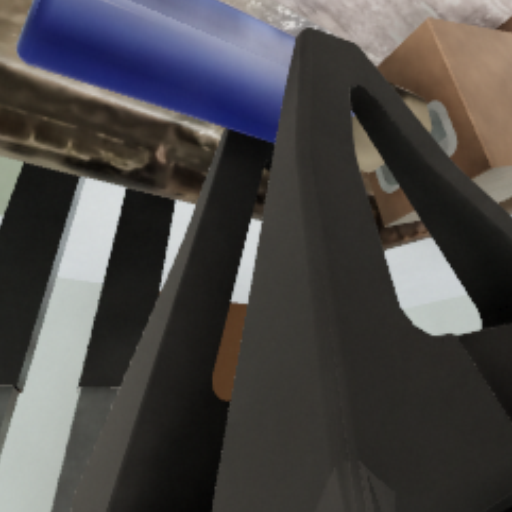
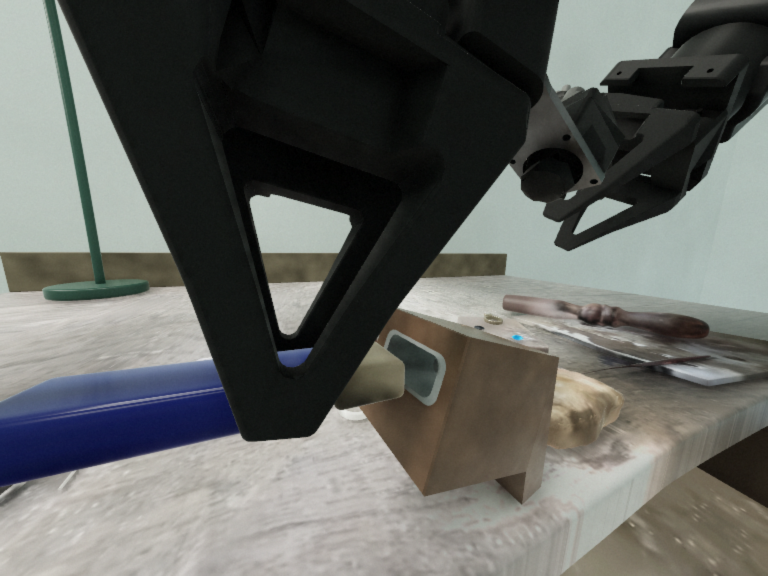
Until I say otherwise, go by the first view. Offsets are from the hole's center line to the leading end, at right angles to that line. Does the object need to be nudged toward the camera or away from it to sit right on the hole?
Away from it
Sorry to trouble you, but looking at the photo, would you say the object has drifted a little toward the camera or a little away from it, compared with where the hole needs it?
toward
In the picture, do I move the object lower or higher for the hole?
Move it lower in the picture.
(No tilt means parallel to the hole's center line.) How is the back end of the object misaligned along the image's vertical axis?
Tilted up
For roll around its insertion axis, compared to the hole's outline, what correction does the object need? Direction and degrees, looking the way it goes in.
Clockwise 4°
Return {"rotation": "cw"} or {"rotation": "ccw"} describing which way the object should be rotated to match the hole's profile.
{"rotation": "cw"}
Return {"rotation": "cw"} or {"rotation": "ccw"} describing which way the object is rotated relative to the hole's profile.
{"rotation": "ccw"}
